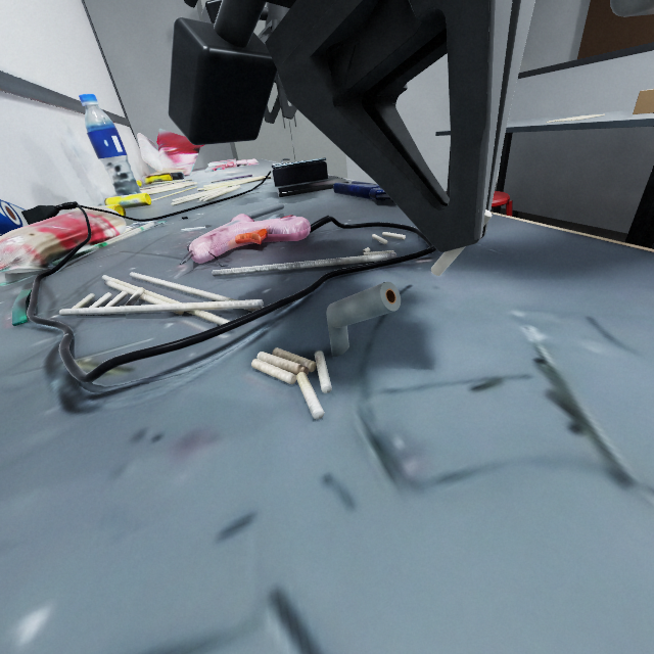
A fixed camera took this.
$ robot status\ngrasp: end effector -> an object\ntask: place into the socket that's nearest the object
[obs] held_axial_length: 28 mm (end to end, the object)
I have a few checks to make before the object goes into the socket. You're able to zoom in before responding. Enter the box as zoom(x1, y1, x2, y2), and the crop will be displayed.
zoom(380, 220, 510, 350)
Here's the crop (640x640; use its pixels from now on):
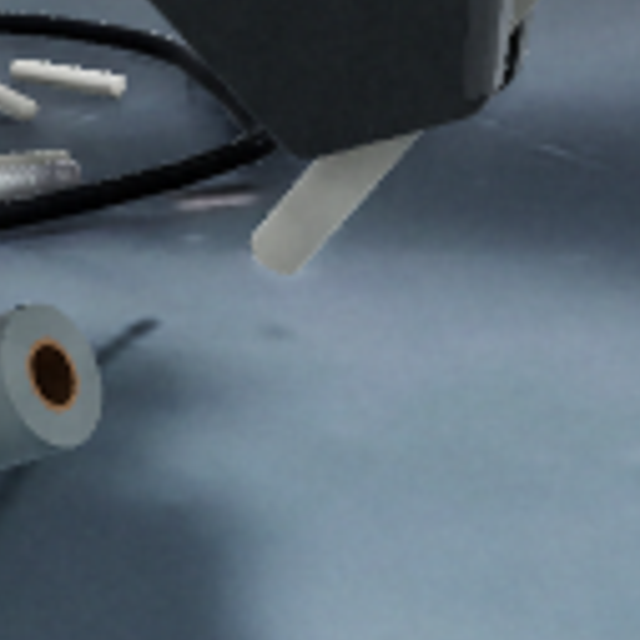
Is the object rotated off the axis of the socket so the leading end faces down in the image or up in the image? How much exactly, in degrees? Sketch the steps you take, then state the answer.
Leading end at (272, 257)
10 mm back along its center line: (352, 163)
If it were straight, that would be at (389, 213)
The difference has a component of 59.8 px up in the image
At about 13.37 px/mm, that's 59.8 / 13.37 = 4.5 mm
Its back end leans asin(4.5 / 10) = 27° that way, so its leading end points down in the image
=> down, 27°
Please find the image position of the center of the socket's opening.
(53, 374)
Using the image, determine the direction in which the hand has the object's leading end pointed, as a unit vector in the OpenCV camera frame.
[-0.35, 0.58, 0.74]
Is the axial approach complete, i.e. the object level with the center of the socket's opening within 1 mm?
no
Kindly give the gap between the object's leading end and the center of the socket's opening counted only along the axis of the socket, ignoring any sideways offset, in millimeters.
22.7 mm
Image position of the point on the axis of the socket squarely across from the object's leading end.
(275, 297)
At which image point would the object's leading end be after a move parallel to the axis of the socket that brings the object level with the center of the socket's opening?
(51, 339)
